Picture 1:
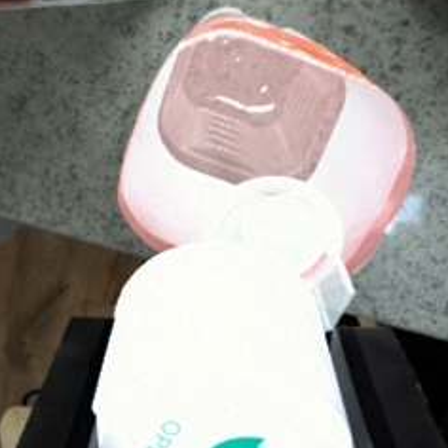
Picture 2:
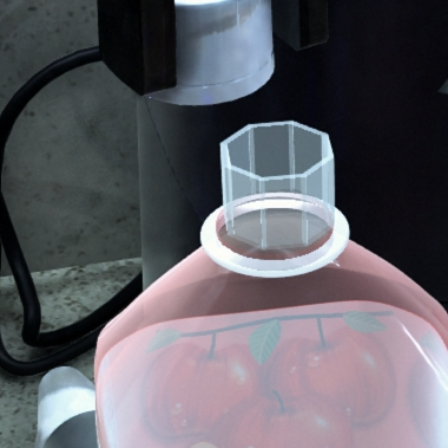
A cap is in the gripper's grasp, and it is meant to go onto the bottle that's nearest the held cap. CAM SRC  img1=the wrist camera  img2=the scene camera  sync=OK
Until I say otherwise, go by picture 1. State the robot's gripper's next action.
Shift the cap 13.0 mm to the right and 8.5 mm away from the viewer. Then slide it straight on.
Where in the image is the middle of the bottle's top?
(289, 291)
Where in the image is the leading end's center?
(216, 328)
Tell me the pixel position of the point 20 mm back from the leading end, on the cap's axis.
(214, 446)
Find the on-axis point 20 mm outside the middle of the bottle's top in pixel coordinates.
(305, 366)
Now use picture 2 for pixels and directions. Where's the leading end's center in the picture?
(200, 69)
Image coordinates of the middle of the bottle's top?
(277, 150)
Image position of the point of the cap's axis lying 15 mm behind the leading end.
(197, 5)
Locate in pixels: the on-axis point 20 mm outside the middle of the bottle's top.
(274, 68)
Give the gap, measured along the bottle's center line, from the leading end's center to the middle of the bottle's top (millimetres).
20.4 mm
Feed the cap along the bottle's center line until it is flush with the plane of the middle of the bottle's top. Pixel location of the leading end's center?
(205, 153)
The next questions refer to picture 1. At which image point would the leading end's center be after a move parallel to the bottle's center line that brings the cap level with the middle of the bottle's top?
(218, 258)
